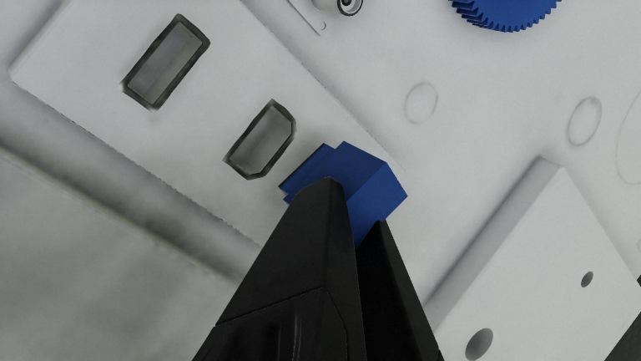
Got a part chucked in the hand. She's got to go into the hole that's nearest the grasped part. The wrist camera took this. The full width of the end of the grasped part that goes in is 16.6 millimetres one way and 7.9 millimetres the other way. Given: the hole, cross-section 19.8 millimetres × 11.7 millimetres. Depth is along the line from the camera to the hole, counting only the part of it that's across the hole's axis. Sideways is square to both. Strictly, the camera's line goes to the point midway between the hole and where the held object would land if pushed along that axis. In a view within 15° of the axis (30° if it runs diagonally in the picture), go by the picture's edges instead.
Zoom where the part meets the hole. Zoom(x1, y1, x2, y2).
zoom(190, 70, 400, 280)
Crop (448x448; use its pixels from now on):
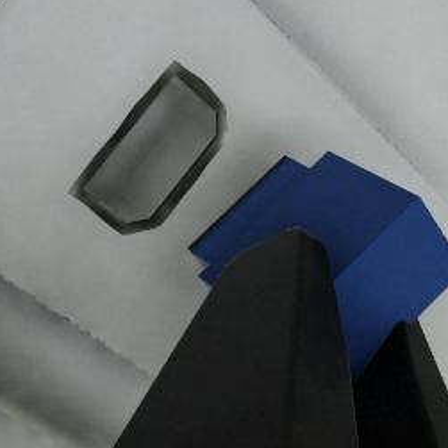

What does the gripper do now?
Turn the part 10° counterclockwise, as seen from its tail end. Move the part 2.4 mm toward the camera. Then push it straight in.

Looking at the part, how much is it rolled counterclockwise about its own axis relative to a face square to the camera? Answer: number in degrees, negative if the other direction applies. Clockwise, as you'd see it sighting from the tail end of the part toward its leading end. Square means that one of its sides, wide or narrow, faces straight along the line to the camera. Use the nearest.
-16

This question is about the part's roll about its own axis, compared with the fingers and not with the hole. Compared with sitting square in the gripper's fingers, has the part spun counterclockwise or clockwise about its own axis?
clockwise
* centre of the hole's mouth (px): (157, 155)
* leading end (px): (253, 222)
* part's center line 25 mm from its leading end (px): (369, 298)
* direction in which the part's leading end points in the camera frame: [-0.51, -0.33, 0.79]
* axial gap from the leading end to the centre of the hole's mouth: 23.2 mm
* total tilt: 2°
